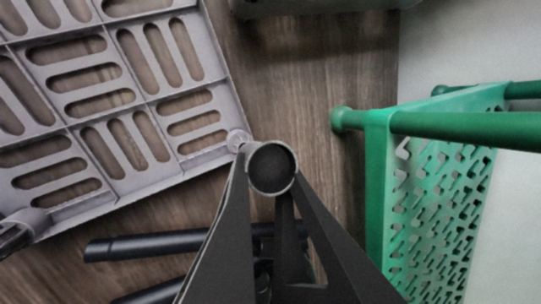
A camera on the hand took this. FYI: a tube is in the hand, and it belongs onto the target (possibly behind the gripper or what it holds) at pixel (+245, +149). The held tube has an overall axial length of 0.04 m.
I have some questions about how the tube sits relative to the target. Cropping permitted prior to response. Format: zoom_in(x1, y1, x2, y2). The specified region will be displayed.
zoom_in(200, 100, 300, 200)
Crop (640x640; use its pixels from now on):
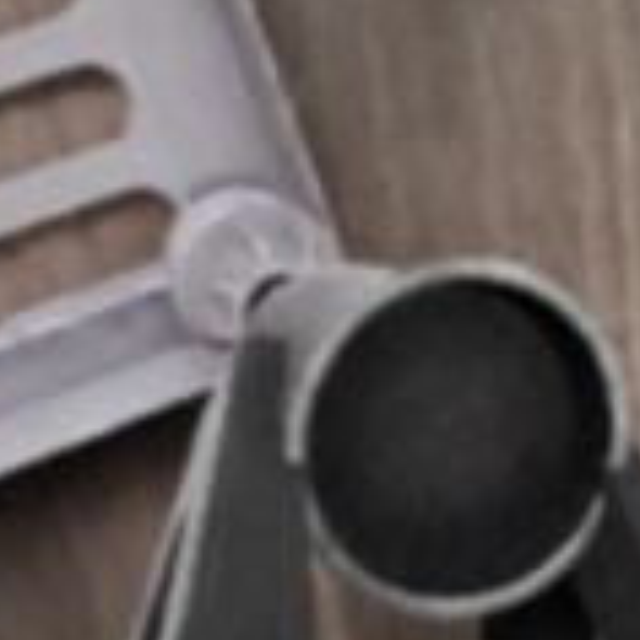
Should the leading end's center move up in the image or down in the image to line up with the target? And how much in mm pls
0.1 mm up
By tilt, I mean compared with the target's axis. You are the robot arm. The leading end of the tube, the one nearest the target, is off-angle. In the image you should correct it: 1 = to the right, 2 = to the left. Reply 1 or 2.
1
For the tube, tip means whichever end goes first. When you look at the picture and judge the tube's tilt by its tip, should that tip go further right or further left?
The tip should go further right.
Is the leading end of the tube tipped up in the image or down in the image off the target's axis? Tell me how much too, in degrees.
7 degrees down
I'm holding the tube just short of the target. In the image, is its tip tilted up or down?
Down
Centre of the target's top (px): [290, 318]
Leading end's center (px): [336, 368]
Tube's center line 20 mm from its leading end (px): [390, 398]
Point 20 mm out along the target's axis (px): [324, 357]
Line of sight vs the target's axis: 17 degrees
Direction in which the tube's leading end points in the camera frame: [-0.34, -0.11, 0.93]
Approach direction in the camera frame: [-0.32, -0.23, 0.92]
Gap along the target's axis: 24.7 mm
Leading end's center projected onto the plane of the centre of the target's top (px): [292, 318]
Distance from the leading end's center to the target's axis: 0.3 mm
